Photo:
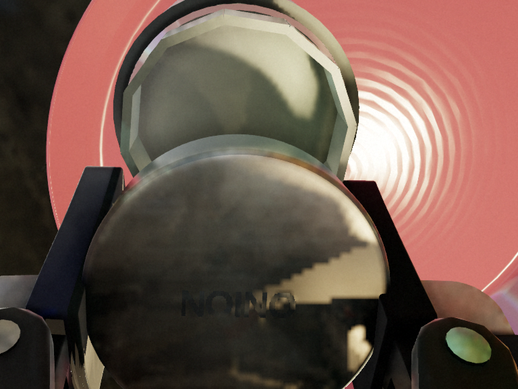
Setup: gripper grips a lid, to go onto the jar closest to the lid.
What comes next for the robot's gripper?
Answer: Swing the lid's tail end 8.9° farther from the camera, pivoting on its leading end. Move the lid 1.0 mm right and 19.4 mm closer to the camera. Then push it straight on.
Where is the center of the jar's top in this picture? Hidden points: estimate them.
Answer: [239, 139]
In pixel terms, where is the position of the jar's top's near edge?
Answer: [235, 14]
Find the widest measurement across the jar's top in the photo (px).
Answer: 236
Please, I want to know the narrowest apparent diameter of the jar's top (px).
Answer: 225
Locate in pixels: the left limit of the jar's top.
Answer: [119, 142]
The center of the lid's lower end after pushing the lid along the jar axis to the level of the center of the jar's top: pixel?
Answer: [236, 246]
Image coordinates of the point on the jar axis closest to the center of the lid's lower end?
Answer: [239, 154]
